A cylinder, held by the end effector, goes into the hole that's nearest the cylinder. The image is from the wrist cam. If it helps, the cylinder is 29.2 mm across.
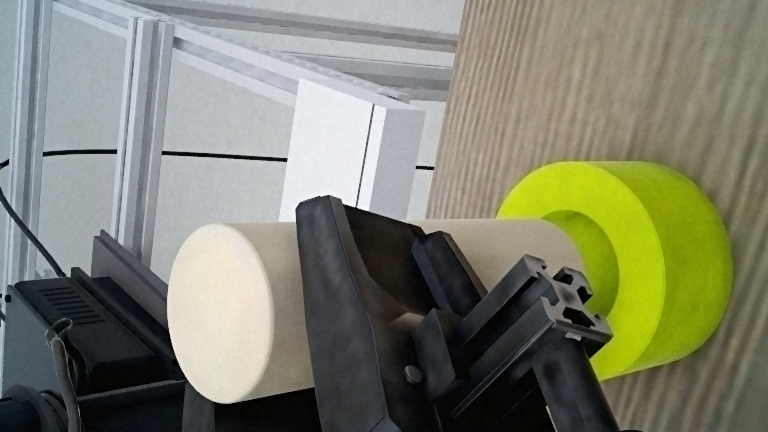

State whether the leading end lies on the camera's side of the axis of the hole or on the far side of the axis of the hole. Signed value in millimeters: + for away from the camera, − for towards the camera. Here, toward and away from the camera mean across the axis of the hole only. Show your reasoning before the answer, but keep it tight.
Leading end at (534, 279), hole at (566, 271)
Gap along the axis ≈ 17.6 mm
Pushed straight in, it lands at (581, 273)
Its miss has a component of 14.0 px towards the camera
Scale that way ≈ 3.17 px/mm
Offset = 14.0 / 3.17 = 4.4 mm
Answer: -4.4
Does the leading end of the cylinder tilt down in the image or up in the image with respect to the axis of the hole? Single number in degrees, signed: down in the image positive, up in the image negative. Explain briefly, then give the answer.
Leading end at (534, 279)
50 mm back along its center line: (386, 295)
If it were straight, that would be at (367, 301)
The difference has a component of 4.2 px up in the image
At about 5.1 px/mm, that's 4.2 / 5.1 = 0.8 mm
Its back end leans asin(0.8 / 50) = 1° that way, so its leading end points down in the image
Answer: 1
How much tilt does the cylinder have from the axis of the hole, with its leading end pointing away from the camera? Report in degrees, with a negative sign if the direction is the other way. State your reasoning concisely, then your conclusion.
Leading end at (534, 279)
50 mm back along its center line: (386, 295)
If it were straight, that would be at (367, 301)
The difference has a component of 18.3 px towards the camera
At about 3.14 px/mm, that's 18.3 / 3.14 = 5.8 mm
Its back end leans asin(5.8 / 50) = 7° that way, so its leading end points away from the camera
Answer: 7
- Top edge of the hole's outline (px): (557, 210)
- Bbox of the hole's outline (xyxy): [519, 209, 618, 334]
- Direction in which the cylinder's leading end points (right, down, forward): [0.70, -0.01, 0.72]
